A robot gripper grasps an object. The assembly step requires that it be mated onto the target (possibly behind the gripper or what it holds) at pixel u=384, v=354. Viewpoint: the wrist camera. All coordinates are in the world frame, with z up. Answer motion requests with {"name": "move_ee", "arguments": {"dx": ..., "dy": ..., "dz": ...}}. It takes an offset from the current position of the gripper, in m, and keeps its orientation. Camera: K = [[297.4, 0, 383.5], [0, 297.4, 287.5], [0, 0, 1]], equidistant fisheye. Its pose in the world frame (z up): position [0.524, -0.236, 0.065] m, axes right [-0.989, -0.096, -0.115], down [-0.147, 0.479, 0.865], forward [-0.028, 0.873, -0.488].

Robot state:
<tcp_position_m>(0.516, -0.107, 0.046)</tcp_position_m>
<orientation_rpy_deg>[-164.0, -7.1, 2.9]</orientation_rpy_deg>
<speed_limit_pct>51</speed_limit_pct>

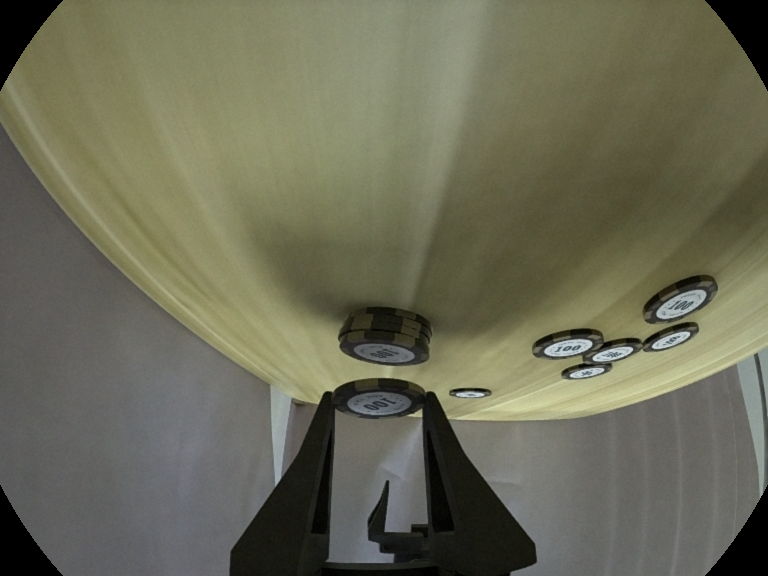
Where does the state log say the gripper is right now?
(0.516, -0.107, 0.046)
